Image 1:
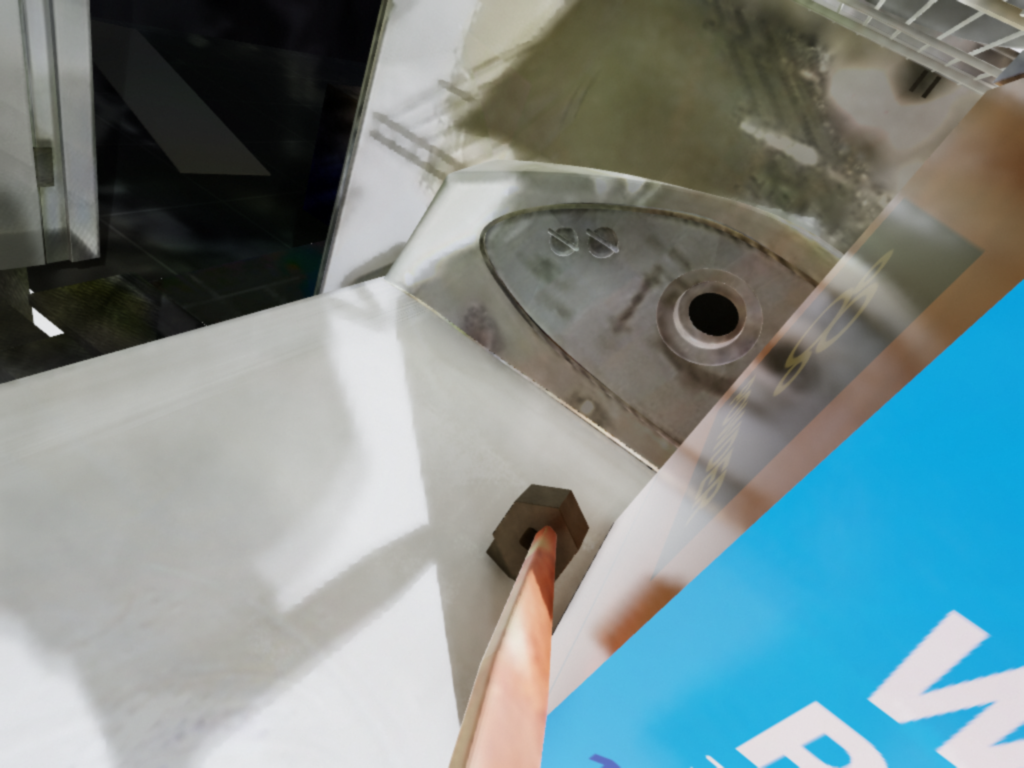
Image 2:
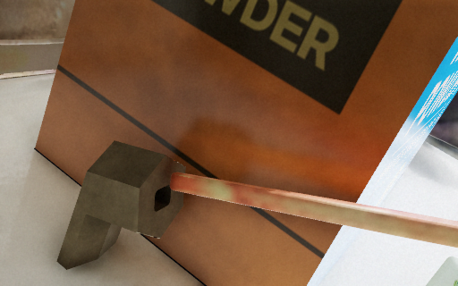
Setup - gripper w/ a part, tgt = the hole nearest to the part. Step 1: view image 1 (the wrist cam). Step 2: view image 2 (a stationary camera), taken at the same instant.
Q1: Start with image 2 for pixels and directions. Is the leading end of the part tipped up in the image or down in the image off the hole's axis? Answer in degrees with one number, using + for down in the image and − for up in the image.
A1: 6
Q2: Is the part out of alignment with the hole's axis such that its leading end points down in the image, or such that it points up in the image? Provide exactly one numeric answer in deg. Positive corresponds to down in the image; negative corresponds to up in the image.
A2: 6
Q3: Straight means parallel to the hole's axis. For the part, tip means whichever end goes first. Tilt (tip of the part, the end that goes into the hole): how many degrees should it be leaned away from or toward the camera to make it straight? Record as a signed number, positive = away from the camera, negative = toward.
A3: 7°
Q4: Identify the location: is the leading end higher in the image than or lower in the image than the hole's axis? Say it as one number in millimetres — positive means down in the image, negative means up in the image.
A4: -7.4
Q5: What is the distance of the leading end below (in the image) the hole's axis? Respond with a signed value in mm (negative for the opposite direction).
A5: -7.4
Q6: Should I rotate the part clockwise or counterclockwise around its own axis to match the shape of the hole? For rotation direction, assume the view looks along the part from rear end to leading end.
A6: Counterclockwise
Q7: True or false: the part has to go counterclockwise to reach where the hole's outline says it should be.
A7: True.
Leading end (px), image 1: [546, 533]
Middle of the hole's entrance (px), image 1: [534, 542]
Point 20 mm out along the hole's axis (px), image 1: [519, 563]
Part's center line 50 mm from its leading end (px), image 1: [530, 605]
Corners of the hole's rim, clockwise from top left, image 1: [529, 525], [551, 542], [538, 559], [517, 542]
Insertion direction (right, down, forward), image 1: [0.30, -0.09, 0.95]
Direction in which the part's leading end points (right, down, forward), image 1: [0.16, -0.14, 0.98]
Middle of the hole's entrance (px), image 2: [162, 198]
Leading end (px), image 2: [171, 180]
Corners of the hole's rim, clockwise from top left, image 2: [155, 191], [171, 183], [170, 204], [153, 213]
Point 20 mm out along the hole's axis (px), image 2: [206, 212]
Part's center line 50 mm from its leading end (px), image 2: [299, 204]
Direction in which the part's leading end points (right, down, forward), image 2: [-0.94, -0.15, 0.32]
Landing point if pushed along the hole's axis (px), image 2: [166, 178]
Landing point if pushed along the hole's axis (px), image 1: [548, 531]
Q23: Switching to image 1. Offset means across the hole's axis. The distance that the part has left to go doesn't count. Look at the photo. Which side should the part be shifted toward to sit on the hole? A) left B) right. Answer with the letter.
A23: A
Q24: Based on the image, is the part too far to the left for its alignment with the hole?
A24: No
